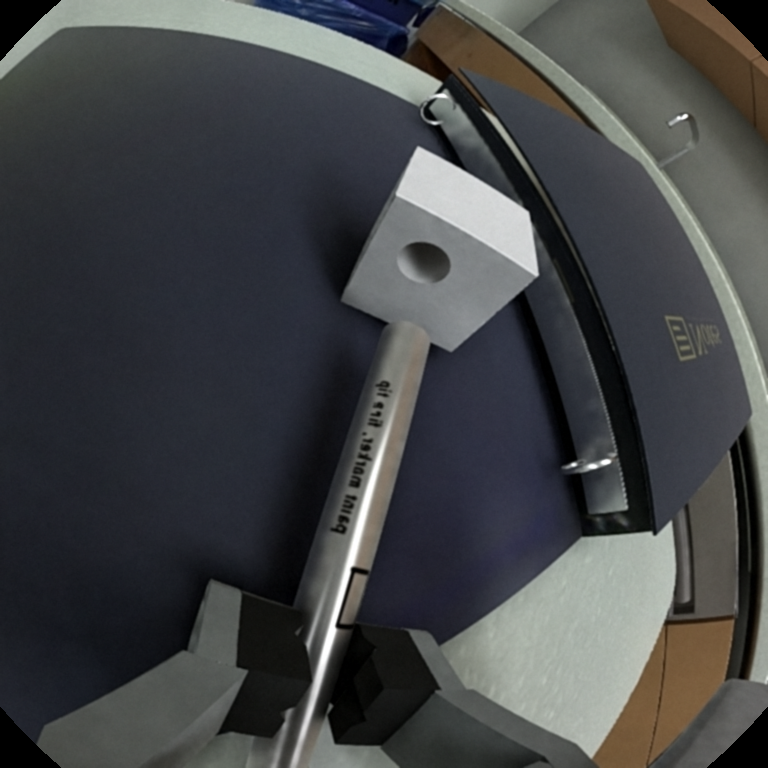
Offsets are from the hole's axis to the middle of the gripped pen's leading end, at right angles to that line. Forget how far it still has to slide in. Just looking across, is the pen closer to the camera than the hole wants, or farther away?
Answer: farther away
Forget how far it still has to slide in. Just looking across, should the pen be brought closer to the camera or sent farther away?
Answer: closer
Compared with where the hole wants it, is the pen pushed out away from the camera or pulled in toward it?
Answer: Pushed out
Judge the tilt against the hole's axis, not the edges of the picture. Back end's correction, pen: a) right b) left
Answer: a
